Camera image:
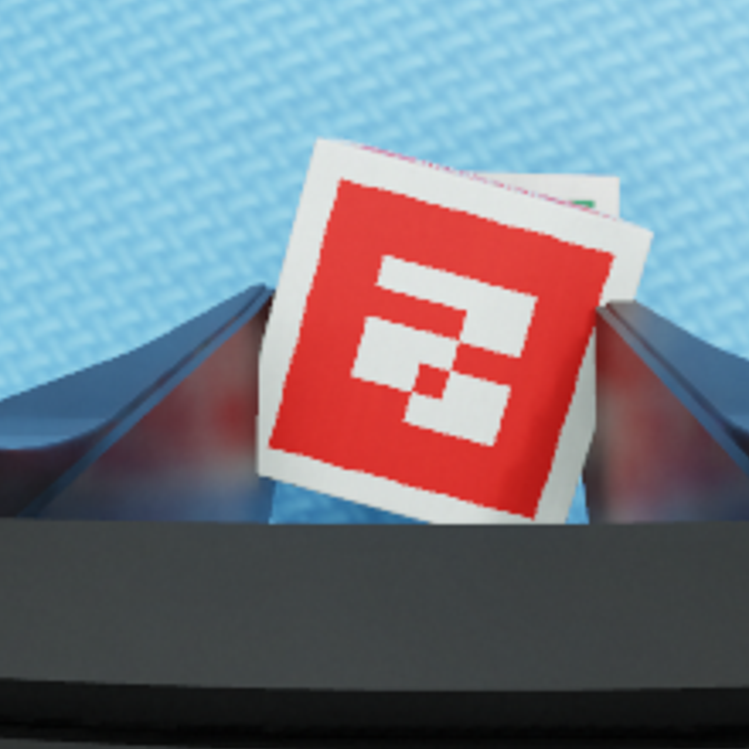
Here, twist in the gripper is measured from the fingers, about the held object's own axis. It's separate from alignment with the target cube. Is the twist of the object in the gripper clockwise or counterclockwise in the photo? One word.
clockwise
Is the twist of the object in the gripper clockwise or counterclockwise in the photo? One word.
clockwise
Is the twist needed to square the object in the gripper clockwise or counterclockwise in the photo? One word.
counterclockwise
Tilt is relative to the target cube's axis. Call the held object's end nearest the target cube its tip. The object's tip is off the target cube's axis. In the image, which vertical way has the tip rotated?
Up
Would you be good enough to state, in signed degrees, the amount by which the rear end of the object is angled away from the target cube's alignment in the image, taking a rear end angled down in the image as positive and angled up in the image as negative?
+11°
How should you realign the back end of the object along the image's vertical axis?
Tilt it up
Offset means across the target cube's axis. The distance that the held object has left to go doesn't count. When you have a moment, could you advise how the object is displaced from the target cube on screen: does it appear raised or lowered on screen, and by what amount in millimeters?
Lowered, 0.7 mm
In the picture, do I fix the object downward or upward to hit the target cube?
Fix it upward in the picture.
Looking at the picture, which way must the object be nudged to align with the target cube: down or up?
Up
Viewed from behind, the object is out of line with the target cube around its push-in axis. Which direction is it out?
Clockwise
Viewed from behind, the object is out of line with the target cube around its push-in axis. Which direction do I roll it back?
Counterclockwise
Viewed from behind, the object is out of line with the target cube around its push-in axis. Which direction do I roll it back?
Counterclockwise
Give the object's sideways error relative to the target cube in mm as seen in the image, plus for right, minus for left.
-5.3 mm
